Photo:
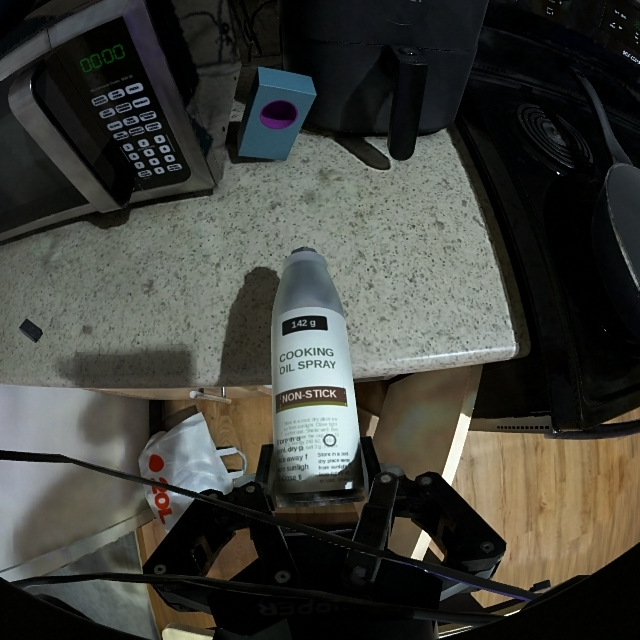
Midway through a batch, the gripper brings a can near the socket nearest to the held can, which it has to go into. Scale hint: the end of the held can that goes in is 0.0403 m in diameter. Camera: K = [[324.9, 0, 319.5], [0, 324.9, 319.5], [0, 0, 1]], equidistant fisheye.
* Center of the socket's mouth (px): (278,115)
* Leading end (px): (304,257)
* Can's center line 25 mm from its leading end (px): (305,280)
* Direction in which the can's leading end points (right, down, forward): [-0.08, -0.85, 0.52]
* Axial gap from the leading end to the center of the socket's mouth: 195.1 mm
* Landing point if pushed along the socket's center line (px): (280,113)
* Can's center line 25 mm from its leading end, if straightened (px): (308,284)
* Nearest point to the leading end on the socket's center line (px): (301,258)

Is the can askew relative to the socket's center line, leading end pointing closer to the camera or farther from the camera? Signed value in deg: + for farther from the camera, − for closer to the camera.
15

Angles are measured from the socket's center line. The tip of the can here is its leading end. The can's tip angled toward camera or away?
away

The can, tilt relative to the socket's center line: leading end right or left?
Right

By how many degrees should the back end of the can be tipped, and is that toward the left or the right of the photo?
4°, toward the right.

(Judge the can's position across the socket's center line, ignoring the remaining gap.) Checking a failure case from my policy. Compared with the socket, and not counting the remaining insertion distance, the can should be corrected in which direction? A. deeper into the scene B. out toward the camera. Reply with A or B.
A

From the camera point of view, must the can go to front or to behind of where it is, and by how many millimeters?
To behind, 2.5 mm
